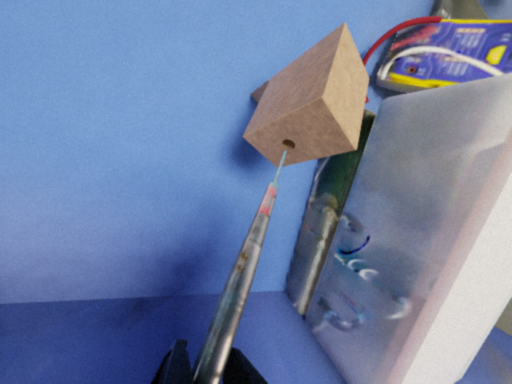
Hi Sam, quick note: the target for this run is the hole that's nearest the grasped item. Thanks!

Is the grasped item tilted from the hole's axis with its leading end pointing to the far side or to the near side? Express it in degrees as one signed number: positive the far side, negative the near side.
1
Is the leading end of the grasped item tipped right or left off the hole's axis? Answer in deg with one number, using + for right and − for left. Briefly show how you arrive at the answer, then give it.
Leading end at [285, 151]
50 mm back along its center line: [249, 254]
If it were straight, that would be at [249, 254]
The difference has a component of 0.1 px left
At about 2.63 px/mm, that's 0.1 / 2.63 = 0.0 mm
Its rear end leans asin(0.0 / 50) = 0° that way
So: 0
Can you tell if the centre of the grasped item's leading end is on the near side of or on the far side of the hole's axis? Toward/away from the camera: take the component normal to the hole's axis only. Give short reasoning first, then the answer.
Leading end at [285, 151], hole at [288, 144]
Gap along the axis ≈ 6.8 mm
Pushed straight in, it lands at [289, 140]
Its miss has a component of 3.7 px to the near side
Scale that way ≈ 1.31 px/mm
Offset = 3.7 / 1.31 = 2.8 mm
So: Near side
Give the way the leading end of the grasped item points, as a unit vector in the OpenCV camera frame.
[0.34, -0.86, 0.37]
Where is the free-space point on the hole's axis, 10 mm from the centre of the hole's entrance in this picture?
[283, 159]
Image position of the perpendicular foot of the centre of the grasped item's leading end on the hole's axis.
[285, 154]
